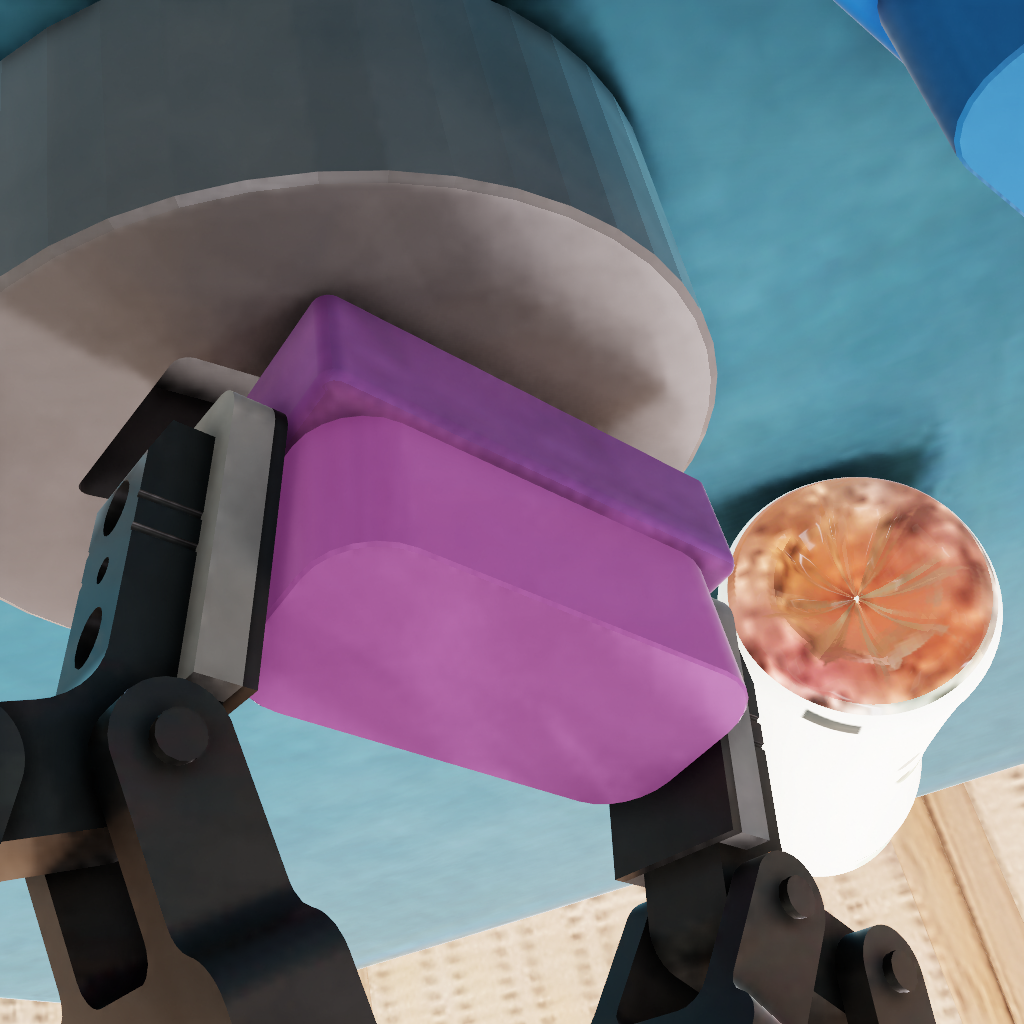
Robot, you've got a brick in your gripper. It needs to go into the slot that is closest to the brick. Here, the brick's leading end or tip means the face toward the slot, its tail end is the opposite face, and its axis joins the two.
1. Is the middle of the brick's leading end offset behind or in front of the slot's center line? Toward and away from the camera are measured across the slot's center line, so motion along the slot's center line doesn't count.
In front

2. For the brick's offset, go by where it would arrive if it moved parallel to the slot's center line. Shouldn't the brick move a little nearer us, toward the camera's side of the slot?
No

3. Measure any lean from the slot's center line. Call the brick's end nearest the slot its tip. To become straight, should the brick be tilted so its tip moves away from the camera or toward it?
It should be tilted so its tip moves toward the camera.

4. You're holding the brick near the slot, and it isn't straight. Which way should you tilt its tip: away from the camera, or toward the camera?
toward

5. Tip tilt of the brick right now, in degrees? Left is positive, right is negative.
-2°
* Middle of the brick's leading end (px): (466,476)
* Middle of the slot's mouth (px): (335,479)
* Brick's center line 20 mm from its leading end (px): (486,579)
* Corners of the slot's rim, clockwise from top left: (179,353), (567,468), (445,567), (73,491)
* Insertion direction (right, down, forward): [-0.20, -0.84, 0.50]
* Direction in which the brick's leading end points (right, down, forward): [-0.16, -0.68, 0.72]
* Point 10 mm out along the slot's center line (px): (344,536)
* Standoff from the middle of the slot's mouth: 10 mm
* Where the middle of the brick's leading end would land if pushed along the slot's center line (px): (453,421)
